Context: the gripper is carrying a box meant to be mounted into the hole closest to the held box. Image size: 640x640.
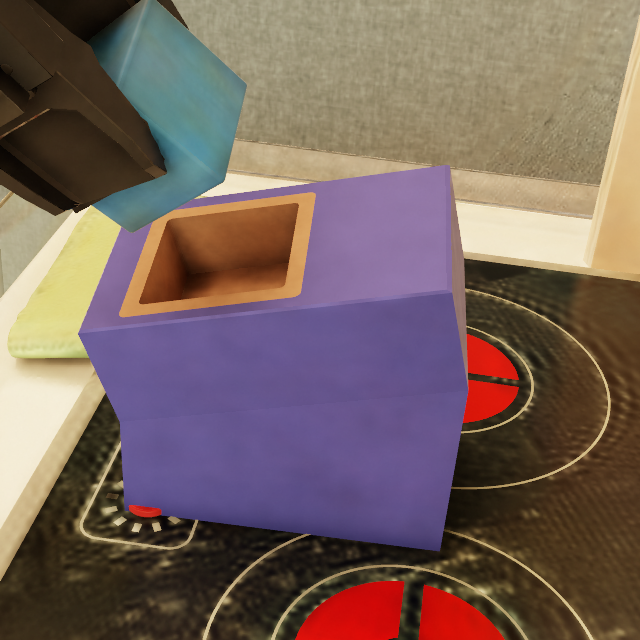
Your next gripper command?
Swing the box's rear end 30° right, pivoting on its leading end. Twist it 9° counterclockwise, as seen from its rear end. Then guide it straight in.

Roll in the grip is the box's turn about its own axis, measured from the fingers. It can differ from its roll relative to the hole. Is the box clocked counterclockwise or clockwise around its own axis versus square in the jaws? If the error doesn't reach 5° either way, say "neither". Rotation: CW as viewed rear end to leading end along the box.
Clockwise

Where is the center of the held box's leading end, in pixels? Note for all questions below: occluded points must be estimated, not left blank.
[190, 159]

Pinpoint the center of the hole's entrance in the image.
[222, 251]

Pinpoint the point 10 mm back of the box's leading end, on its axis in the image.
[156, 132]

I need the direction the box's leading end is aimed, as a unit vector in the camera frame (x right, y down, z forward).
[0.65, 0.50, 0.57]

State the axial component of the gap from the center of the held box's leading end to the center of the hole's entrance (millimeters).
25.7 mm

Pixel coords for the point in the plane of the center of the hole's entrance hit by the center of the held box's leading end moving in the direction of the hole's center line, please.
[221, 252]
